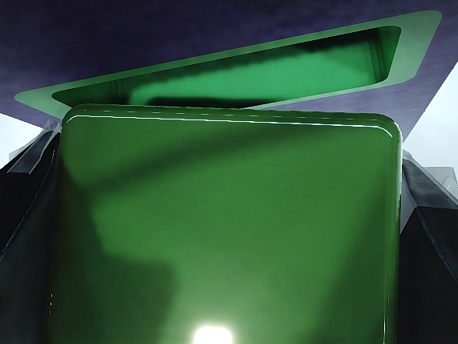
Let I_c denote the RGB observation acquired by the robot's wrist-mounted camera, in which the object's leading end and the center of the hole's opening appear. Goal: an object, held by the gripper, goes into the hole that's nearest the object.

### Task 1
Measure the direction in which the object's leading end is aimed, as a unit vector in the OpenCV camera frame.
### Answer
[0.07, -0.99, 0.11]
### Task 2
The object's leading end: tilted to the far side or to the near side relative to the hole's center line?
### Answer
near side
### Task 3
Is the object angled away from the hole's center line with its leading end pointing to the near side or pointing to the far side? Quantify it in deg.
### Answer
near side, 4 deg
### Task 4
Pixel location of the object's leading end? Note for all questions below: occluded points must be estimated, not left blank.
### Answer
(234, 120)
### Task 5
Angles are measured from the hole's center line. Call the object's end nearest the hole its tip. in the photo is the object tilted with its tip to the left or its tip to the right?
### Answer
right
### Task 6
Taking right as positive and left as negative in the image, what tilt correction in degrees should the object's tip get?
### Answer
-11°
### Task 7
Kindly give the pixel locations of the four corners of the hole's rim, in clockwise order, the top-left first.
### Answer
(43, 94), (404, 22), (386, 82), (119, 130)
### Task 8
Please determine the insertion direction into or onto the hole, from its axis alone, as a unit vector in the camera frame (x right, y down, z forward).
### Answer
[-0.12, -0.97, 0.19]
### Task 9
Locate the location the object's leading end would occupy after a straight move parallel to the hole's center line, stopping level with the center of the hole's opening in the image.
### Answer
(230, 88)
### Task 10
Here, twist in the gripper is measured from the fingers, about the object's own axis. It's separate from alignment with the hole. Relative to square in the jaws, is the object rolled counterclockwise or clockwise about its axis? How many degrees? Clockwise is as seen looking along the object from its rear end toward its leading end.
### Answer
counterclockwise, 13 deg
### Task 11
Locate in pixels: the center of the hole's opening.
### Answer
(231, 87)
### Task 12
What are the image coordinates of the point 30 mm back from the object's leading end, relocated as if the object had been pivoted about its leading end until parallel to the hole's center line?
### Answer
(262, 335)
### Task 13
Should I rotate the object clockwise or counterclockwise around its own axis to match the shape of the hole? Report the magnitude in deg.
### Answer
counterclockwise, 4 deg
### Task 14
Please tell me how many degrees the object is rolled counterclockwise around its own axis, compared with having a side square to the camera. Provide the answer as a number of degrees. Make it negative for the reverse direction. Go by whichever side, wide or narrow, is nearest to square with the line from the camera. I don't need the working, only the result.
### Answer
9
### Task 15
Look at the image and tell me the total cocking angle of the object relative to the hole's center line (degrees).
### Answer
12 deg
